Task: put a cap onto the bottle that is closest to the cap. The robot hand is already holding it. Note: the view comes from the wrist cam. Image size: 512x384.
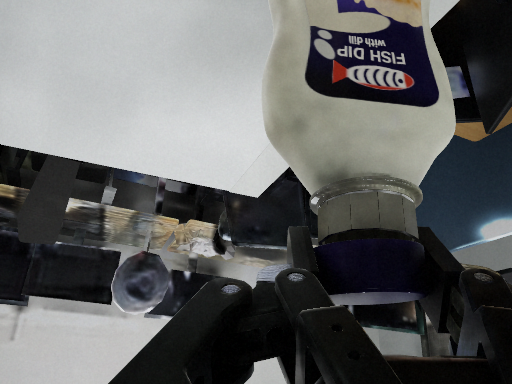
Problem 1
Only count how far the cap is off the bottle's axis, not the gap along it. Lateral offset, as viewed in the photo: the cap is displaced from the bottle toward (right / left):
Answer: Left
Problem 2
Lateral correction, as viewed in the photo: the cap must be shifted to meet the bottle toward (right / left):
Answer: Right
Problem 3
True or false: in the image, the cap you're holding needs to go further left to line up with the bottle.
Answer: False
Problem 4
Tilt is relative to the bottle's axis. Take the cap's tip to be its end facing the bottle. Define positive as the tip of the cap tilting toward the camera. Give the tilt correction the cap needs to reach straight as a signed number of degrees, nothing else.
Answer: -5
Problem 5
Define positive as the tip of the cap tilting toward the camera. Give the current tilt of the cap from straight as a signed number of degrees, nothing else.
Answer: 5
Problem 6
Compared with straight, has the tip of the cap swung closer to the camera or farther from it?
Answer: closer
